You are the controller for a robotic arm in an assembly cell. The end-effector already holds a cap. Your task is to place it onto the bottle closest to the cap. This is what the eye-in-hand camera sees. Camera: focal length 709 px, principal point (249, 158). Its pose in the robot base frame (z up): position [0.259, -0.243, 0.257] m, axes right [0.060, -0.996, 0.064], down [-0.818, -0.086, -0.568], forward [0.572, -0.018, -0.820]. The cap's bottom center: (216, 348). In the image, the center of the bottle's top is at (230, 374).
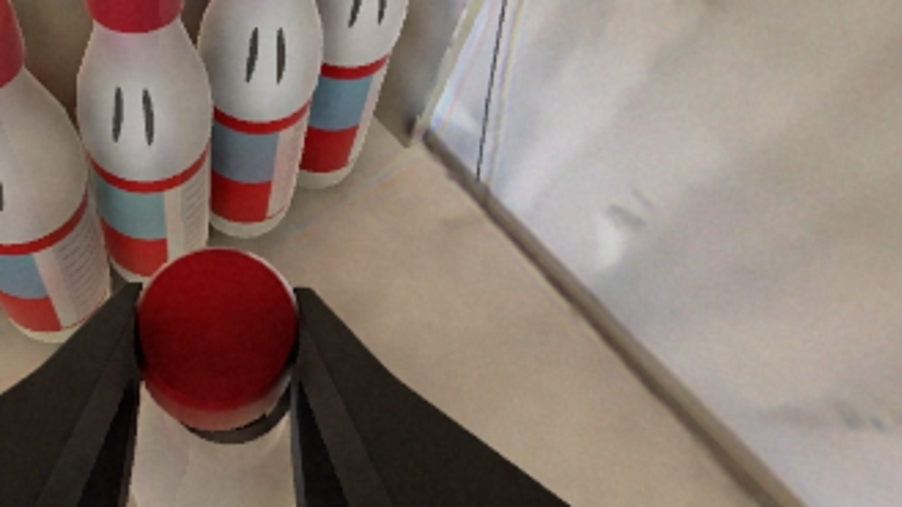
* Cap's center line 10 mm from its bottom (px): (217, 330)
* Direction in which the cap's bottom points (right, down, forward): [-0.05, 0.49, 0.87]
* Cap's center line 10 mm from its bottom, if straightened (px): (218, 324)
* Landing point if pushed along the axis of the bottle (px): (216, 351)

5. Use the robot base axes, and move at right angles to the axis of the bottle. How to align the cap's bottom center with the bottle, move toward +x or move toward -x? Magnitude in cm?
-x, 0.36 cm

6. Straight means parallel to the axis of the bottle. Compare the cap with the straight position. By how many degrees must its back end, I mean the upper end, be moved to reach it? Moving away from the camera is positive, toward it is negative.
+5.1°

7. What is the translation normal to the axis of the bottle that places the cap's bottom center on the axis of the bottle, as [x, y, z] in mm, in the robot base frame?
[-3.6, -2.5, 0.0]

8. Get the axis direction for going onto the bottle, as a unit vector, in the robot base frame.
[0.00, 0.00, -1.00]

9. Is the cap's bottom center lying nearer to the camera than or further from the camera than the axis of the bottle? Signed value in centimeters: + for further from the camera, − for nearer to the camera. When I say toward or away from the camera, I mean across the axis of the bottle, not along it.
0.36

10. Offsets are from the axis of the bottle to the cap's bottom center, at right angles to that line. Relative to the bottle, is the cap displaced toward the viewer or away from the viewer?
Away from the viewer
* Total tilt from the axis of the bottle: 5.1 deg
